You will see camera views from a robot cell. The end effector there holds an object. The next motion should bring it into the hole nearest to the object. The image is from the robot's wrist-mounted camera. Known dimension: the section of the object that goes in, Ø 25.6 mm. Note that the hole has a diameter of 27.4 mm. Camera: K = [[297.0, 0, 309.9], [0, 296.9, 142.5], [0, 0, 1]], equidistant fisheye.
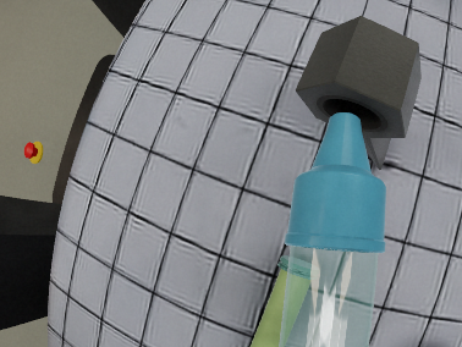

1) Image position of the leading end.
(345, 118)

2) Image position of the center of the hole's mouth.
(351, 115)

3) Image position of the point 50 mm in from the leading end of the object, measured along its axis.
(333, 256)

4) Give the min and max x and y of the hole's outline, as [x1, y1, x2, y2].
[322, 98, 381, 129]

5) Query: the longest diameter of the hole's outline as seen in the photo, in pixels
62 px

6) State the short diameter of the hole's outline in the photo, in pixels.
23 px

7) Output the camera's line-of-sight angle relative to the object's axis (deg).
63.8°

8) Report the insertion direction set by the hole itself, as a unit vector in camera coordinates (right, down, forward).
[0.36, -0.90, 0.24]

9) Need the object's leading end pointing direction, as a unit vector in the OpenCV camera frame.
[0.11, -0.93, 0.36]

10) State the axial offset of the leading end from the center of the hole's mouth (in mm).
9.0 mm

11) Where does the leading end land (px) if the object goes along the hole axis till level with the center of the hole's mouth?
(352, 97)

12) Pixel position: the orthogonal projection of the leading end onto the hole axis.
(345, 133)

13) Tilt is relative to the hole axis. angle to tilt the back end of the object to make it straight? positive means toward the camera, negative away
-6.5°

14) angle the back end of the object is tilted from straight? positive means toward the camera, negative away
+6.5°

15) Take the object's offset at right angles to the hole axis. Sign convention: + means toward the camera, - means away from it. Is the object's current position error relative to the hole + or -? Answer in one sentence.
The error is +.

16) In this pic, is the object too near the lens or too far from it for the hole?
Too near

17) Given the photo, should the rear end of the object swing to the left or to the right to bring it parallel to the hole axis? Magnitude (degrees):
Left, 14.9°

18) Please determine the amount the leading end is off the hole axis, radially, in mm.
17.6 mm
